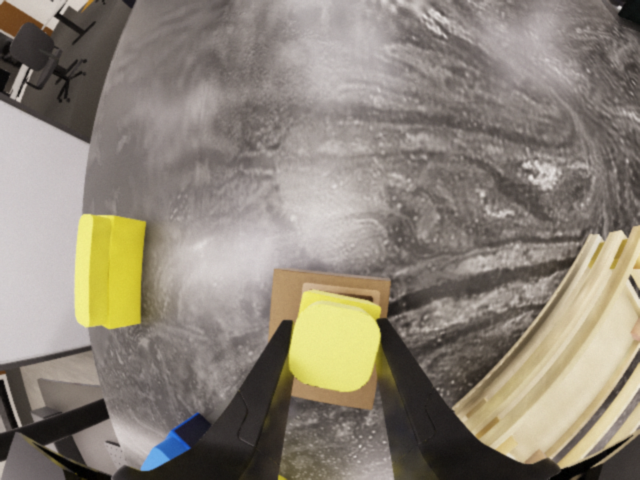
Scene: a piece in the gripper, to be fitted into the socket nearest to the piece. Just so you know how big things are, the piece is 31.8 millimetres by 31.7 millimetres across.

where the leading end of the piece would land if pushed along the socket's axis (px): [336, 321]
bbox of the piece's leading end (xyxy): [299, 288, 370, 358]
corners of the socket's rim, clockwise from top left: [308, 288], [373, 296], [365, 360], [302, 350]
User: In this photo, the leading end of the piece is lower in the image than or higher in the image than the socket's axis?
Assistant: higher
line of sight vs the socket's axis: 16.0 degrees
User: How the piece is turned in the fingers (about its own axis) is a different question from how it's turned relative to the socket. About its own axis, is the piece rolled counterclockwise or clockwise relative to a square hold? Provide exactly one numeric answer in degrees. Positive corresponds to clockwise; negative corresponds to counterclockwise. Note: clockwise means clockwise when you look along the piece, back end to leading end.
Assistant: 12.9
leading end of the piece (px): [334, 324]
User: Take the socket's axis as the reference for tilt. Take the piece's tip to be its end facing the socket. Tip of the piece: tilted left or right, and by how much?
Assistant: Left by 10.2°
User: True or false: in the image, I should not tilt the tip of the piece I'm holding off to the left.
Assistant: True
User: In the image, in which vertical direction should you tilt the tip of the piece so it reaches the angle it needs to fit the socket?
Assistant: Up
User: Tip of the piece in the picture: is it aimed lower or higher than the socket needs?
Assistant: lower
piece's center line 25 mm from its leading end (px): [334, 332]
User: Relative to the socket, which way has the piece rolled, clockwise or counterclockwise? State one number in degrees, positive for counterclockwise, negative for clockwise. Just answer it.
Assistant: -5.7
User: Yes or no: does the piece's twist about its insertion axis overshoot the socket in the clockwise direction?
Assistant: Yes
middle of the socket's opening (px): [336, 325]
